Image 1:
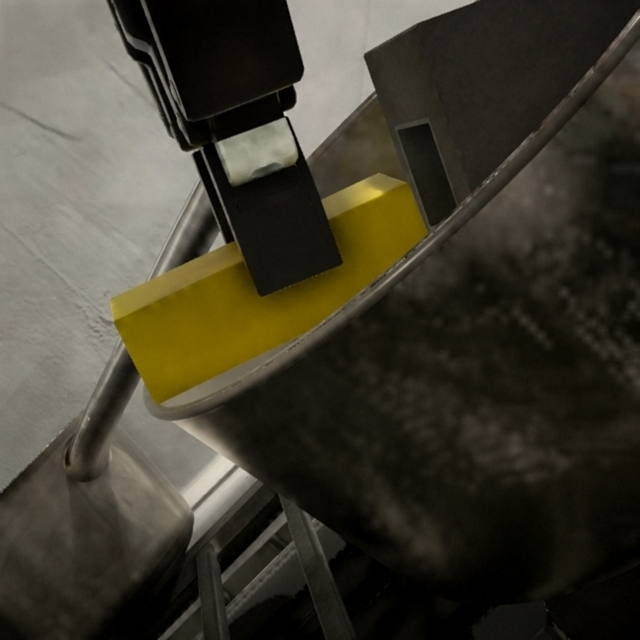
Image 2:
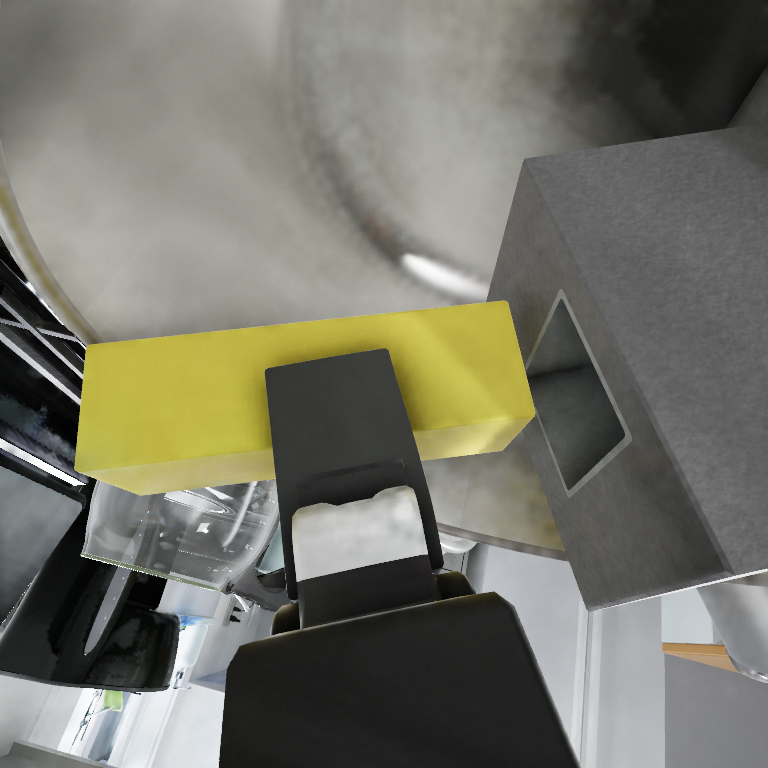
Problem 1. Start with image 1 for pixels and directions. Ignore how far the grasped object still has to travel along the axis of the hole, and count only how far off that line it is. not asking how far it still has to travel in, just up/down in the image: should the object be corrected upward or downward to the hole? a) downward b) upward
b

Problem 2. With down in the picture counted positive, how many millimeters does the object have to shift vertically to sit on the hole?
-8.1 mm

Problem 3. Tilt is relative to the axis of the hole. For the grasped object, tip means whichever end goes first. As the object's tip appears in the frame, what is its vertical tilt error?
Tip tilted up

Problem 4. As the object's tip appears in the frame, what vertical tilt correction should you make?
Tip tilted down

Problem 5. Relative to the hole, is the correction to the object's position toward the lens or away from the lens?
Away from the lens

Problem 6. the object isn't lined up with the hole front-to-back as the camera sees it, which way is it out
forward, toward the camera
